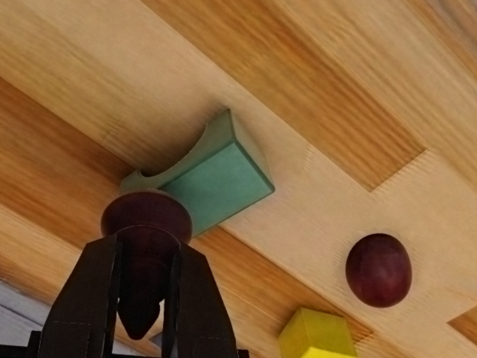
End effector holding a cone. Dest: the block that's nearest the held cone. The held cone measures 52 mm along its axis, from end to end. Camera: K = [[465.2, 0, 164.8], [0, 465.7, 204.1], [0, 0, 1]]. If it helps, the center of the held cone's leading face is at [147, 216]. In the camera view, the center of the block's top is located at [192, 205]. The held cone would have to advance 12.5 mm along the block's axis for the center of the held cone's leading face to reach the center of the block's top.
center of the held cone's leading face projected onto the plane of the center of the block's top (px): [149, 197]
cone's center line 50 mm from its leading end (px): [136, 332]
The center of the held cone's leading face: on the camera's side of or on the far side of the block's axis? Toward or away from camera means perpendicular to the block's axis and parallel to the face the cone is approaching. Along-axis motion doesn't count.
camera's side
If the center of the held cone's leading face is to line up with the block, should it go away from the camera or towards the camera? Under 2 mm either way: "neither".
away
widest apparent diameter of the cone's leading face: 80 px
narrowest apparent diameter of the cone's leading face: 57 px
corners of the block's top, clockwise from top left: [112, 217], [235, 138], [277, 192], [157, 260]
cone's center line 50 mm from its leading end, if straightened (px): [137, 319]
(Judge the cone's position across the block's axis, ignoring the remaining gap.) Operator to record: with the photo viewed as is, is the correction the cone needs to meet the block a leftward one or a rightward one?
Rightward
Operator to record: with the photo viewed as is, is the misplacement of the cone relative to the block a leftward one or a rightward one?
Leftward
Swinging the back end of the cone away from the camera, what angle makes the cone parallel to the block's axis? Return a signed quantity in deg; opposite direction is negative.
-7
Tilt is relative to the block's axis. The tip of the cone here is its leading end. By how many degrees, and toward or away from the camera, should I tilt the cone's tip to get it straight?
7 degrees, away from the camera.
